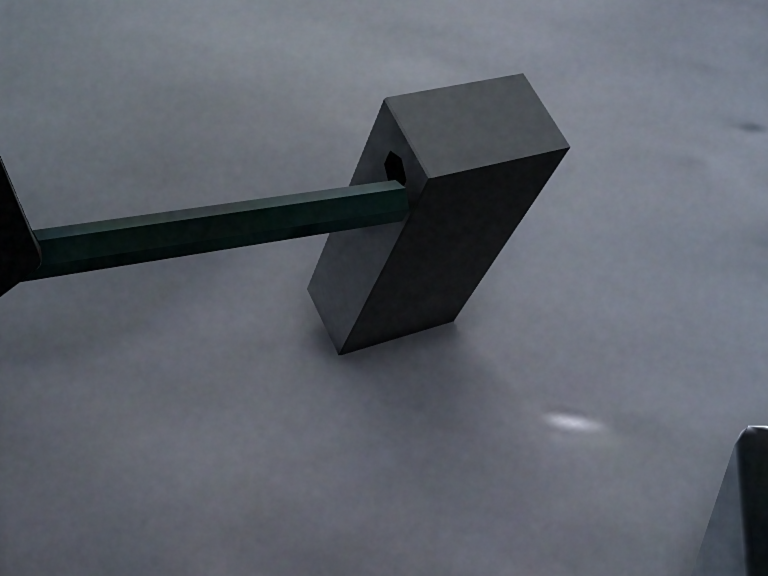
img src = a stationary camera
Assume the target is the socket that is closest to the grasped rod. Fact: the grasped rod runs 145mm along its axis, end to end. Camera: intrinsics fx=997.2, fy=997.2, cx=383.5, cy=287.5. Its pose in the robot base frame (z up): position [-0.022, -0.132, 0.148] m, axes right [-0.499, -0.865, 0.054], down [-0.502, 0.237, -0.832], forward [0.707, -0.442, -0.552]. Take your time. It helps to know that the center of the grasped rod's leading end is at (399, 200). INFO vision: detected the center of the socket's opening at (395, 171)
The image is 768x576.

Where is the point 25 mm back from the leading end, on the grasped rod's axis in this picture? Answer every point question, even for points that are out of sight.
(277, 218)
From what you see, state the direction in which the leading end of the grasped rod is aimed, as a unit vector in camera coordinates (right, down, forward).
[0.88, -0.17, 0.44]
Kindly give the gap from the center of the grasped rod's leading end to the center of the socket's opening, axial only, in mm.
2.9
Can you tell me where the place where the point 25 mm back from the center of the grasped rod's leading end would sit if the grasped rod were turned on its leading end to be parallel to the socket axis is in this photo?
(280, 228)
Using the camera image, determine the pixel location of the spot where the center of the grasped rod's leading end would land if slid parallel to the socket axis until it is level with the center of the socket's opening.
(412, 197)
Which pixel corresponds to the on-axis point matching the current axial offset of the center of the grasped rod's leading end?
(382, 174)
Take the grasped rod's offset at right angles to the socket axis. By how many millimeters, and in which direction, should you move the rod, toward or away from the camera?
4.5 mm away from the camera
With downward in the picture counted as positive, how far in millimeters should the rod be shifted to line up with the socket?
-5.6 mm
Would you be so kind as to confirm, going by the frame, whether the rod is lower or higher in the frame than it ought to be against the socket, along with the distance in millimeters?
Lower, 5.6 mm
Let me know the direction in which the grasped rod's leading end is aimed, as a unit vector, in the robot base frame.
[-0.05, -1.00, -0.05]
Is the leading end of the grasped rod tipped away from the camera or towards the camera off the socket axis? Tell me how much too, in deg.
1 degree towards
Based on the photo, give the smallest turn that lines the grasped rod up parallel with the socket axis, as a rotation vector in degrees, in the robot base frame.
[-3, 0, 3]
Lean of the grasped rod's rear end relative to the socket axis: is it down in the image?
No
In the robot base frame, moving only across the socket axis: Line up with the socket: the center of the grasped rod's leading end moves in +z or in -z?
+z
